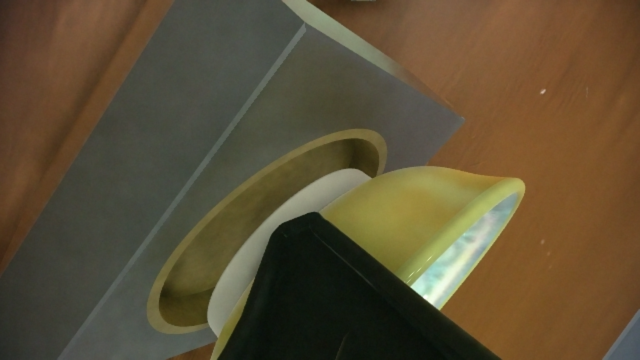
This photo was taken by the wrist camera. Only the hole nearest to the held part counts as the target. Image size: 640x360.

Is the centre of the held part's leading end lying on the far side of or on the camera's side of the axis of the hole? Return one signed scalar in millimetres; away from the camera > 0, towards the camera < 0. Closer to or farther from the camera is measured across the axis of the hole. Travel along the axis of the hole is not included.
-4.3

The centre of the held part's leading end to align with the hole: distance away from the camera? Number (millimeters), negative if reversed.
+4.3

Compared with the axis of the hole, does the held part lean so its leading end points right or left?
left

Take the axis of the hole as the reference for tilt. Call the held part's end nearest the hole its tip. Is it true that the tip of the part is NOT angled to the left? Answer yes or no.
no

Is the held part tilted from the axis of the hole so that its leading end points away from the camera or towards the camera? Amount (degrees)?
1.3 degrees away

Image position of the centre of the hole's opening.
(279, 238)

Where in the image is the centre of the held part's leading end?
(292, 251)

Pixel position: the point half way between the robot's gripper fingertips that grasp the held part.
(349, 231)

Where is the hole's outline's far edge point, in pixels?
(303, 266)

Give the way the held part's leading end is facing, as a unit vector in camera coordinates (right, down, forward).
[-0.70, -0.61, 0.38]

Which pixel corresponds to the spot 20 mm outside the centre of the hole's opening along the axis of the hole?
(316, 283)

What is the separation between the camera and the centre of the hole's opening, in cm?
17.3 cm

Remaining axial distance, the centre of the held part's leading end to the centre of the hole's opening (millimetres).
8.0 mm

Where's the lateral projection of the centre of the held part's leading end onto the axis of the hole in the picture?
(294, 255)

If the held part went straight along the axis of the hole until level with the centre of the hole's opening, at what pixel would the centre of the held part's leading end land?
(278, 233)
